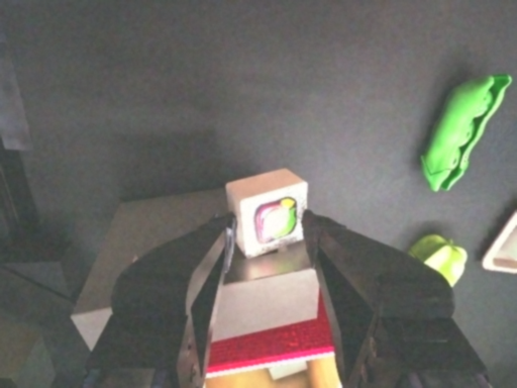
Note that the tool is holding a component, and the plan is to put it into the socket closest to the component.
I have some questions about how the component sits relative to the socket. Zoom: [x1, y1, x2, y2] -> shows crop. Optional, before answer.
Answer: [200, 120, 370, 290]
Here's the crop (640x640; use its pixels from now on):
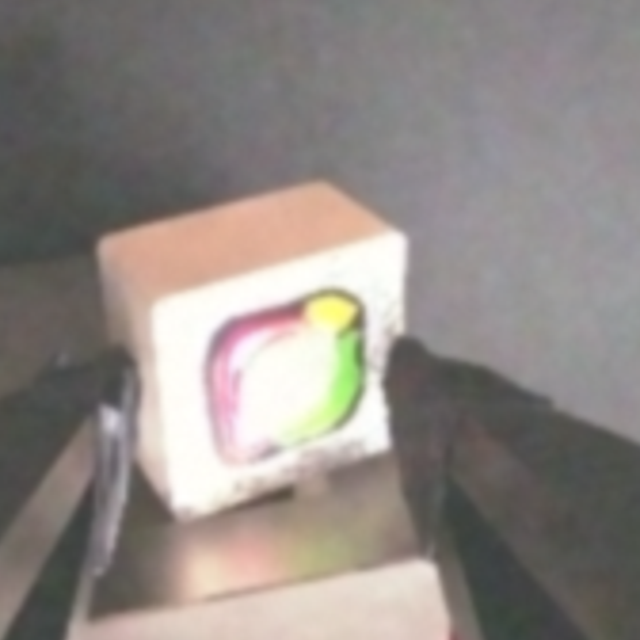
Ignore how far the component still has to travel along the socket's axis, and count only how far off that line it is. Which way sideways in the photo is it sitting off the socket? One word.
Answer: right
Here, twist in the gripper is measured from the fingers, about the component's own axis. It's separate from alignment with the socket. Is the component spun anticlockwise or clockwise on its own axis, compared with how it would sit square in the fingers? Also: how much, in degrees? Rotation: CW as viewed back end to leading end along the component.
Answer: anticlockwise, 25.5 degrees
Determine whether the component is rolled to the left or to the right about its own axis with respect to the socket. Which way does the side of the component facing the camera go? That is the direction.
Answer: right
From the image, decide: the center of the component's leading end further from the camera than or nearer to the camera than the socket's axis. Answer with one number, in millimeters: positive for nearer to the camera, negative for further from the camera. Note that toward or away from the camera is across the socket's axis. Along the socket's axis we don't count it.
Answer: -1.3
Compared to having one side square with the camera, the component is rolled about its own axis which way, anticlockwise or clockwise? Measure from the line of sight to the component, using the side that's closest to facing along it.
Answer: anticlockwise
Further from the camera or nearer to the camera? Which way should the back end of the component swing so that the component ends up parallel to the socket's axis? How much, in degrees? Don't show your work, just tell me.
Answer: nearer, 0.7 degrees
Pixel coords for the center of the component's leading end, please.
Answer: x=259, y=446
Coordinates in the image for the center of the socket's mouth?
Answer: x=187, y=465
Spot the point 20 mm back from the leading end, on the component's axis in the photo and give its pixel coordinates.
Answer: x=255, y=335
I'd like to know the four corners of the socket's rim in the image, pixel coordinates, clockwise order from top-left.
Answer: x=53, y=441, x=291, y=400, x=333, y=492, x=65, y=543
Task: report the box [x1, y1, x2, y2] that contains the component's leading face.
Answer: [122, 378, 399, 527]
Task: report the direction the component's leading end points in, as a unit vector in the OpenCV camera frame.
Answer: [0.05, 0.87, 0.49]
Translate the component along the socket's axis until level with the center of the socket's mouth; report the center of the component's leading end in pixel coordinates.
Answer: x=259, y=455
